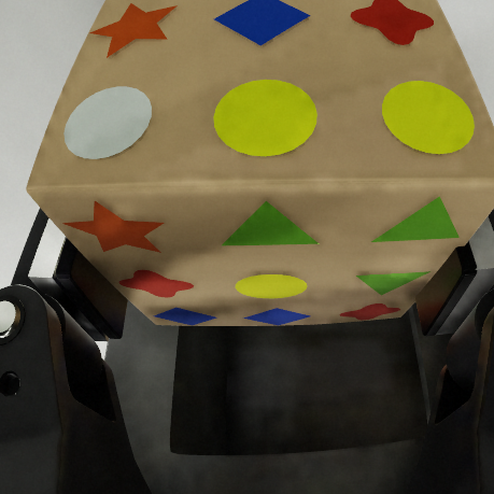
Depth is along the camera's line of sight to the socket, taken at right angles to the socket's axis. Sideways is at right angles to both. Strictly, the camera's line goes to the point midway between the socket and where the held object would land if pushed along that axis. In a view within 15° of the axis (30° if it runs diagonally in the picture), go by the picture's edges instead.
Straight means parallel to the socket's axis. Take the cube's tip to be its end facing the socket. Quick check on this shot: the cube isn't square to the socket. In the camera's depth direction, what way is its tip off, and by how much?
Away from the camera, 16°

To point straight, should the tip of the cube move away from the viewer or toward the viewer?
toward

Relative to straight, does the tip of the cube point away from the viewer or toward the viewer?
away

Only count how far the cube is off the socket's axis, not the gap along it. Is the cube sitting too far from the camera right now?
Yes

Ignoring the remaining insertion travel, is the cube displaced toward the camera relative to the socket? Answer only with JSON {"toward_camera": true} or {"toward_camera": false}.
{"toward_camera": false}

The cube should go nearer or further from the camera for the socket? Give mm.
Nearer, 20 mm.

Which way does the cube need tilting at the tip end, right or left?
Right

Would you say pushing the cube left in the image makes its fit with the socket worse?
No
